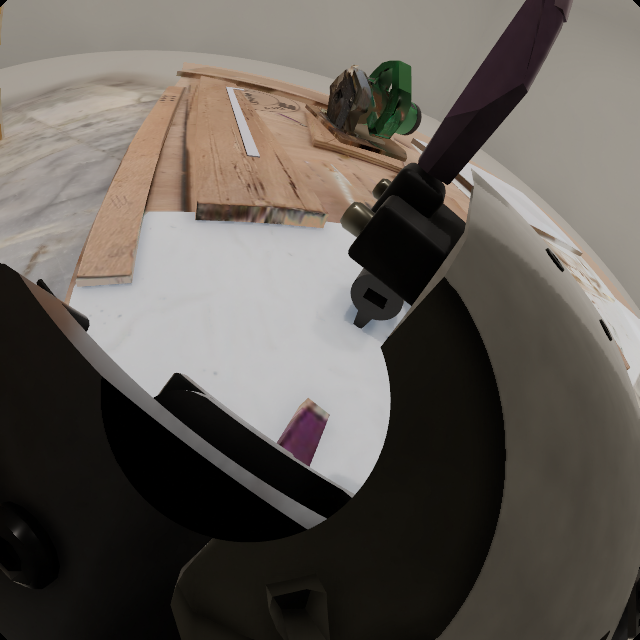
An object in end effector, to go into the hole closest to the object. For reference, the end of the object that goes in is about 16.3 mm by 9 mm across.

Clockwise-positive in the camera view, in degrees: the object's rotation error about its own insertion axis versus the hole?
8.2°
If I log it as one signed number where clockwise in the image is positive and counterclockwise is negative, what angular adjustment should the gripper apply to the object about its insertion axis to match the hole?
-8.2°
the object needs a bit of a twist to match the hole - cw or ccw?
ccw
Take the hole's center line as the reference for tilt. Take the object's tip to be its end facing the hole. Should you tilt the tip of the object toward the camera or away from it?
toward
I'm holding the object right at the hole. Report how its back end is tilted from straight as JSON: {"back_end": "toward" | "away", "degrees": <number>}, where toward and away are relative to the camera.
{"back_end": "toward", "degrees": 12.0}
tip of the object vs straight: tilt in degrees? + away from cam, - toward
+12.0°
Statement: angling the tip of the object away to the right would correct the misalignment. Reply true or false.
true
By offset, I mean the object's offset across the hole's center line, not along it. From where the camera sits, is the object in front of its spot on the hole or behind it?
behind
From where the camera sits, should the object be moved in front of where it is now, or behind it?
in front
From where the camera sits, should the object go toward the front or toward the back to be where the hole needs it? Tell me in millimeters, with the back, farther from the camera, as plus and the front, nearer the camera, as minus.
-3.1 mm
